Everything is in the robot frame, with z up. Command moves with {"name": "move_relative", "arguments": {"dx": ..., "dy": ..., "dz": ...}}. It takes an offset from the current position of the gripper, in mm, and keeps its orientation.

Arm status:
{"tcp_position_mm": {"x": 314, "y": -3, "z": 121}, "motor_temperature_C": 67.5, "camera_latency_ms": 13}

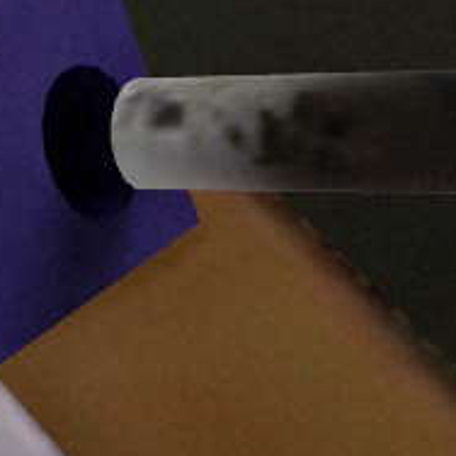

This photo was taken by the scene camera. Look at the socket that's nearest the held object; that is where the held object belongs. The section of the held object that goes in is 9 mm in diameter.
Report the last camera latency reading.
13 ms
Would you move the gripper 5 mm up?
{"name": "move_relative", "arguments": {"dx": 0, "dy": 0, "dz": 5}}
